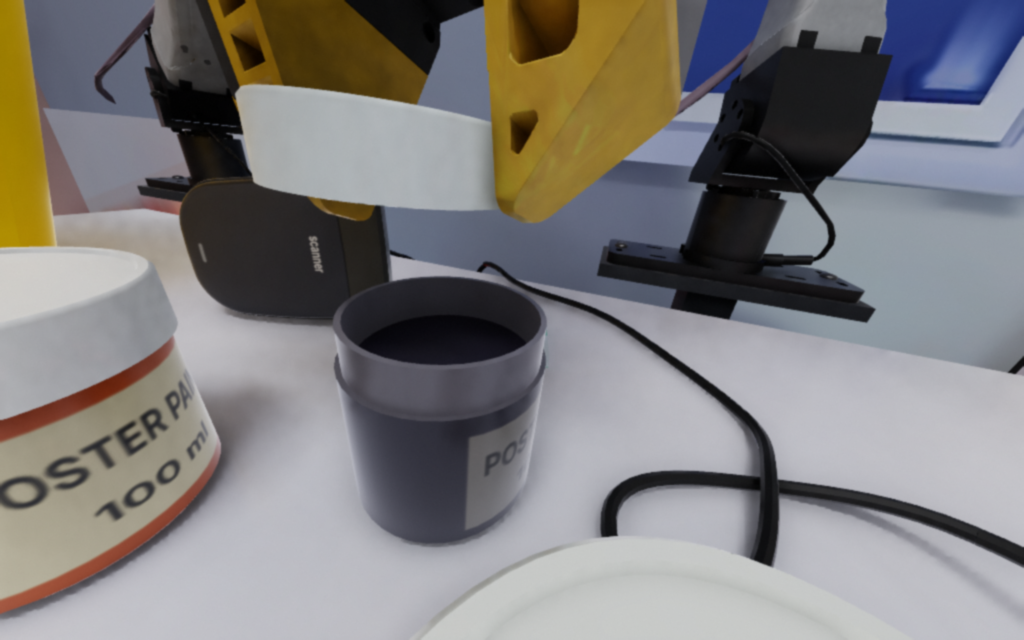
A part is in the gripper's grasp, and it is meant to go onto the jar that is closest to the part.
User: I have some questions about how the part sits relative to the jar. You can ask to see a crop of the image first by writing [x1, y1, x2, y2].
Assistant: [200, 80, 640, 520]
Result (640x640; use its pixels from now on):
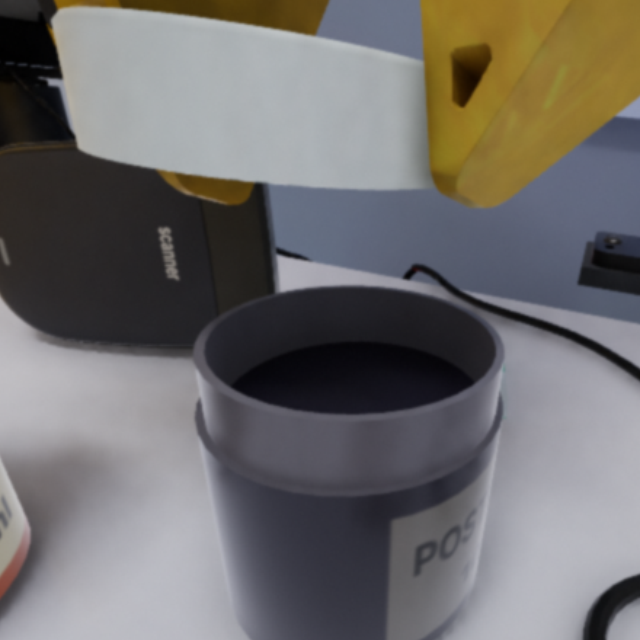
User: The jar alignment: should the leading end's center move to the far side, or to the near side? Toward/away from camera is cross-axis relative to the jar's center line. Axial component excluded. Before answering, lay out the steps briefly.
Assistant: Leading end at (290,164), jar at (358,334)
Gap along the axis ≈ 24.2 mm
Pushed straight on, it lands at (299,303)
Its miss has a component of 31.6 px to the far side
Scale that way ≈ 2.26 px/mm
Offset = 31.6 / 2.26 = 14.0 mm
So: Near side
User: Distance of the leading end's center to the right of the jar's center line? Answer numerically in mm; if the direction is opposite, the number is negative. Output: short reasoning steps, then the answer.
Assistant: Leading end at (290,164), jar at (358,334)
Gap along the axis ≈ 24.2 mm
Pushed straight on, it lands at (299,303)
Its miss has a component of 58.2 px left
Scale that way ≈ 5.89 px/mm
Offset = 58.2 / 5.89 = 9.9 mm
So: -9.9
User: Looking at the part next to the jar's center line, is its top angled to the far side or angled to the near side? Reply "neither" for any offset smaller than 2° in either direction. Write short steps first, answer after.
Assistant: If it were straight, the part would be seen about 84° from end-on
It's seen about 85° from end-on
Its top leans 85 - 84 = 1° to the far side, so its leading end points to the near side
So: neither
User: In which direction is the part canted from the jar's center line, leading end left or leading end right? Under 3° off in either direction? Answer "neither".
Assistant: neither
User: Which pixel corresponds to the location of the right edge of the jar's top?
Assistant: (497,331)
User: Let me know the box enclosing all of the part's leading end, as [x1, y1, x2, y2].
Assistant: [79, 144, 455, 192]
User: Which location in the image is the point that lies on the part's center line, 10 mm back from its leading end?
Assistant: (288,95)
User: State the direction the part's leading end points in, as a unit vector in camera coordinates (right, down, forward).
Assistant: [-0.11, 0.90, 0.42]
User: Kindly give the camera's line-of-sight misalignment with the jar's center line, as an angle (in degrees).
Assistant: 65
